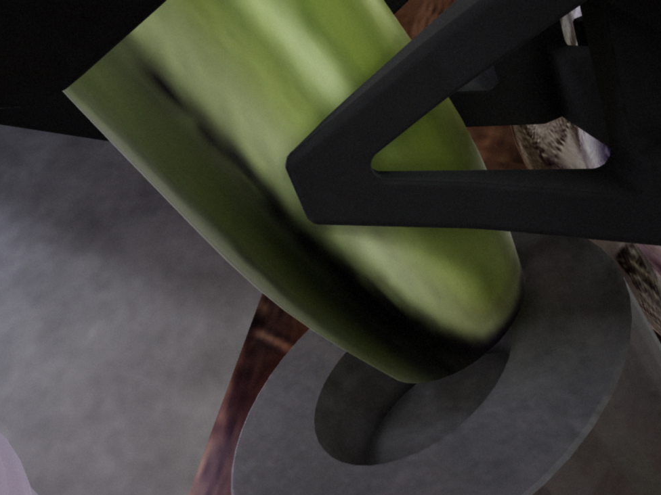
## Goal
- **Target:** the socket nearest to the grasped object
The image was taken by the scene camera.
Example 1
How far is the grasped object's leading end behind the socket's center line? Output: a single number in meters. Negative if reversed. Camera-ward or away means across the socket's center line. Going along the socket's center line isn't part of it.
0.0039

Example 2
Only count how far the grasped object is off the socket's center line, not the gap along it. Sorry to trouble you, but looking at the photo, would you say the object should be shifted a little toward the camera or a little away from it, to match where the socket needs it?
toward

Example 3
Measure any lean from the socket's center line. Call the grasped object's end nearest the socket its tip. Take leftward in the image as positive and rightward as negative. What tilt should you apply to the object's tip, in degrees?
3°

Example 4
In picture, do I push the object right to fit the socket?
No

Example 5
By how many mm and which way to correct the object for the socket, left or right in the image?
17.3 mm left

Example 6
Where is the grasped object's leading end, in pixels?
[451, 318]

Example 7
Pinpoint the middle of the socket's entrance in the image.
[407, 371]

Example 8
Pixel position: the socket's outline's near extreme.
[448, 434]

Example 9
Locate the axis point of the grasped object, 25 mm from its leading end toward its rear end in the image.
[396, 252]

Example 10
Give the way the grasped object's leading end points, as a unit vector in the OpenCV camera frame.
[0.61, 0.69, 0.39]

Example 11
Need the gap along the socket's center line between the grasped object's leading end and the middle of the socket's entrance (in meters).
0.0027

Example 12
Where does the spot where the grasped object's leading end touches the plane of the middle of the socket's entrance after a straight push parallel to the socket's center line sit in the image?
[456, 325]
